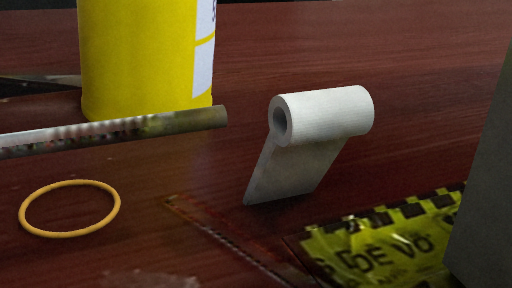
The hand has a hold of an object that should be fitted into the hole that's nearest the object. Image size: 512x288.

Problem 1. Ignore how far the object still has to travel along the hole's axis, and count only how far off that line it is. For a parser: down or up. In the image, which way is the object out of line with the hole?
up
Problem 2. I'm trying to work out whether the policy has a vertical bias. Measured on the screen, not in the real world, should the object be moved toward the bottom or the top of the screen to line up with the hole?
Bottom
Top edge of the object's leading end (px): x=222, y=104
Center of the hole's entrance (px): x=279, y=121
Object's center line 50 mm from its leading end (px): x=61, y=139
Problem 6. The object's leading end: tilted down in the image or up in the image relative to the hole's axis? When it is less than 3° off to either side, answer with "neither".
neither
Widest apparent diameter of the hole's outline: 30 px
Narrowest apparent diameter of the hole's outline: 14 px
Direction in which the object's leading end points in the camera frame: [0.93, -0.15, 0.34]
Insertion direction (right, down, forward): [0.90, -0.14, 0.41]
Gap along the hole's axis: 15.8 mm
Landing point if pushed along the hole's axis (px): x=267, y=110
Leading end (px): x=223, y=116
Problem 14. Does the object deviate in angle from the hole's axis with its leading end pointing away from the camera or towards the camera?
Towards
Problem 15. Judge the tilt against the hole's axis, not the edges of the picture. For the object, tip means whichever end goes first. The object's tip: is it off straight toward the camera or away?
Toward, by 5°.
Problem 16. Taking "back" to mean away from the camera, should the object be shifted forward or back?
forward
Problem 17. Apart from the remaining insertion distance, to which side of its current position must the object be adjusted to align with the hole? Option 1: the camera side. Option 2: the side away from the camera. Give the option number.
1
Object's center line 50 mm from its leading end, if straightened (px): x=61, y=137
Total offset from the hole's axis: 8.5 mm
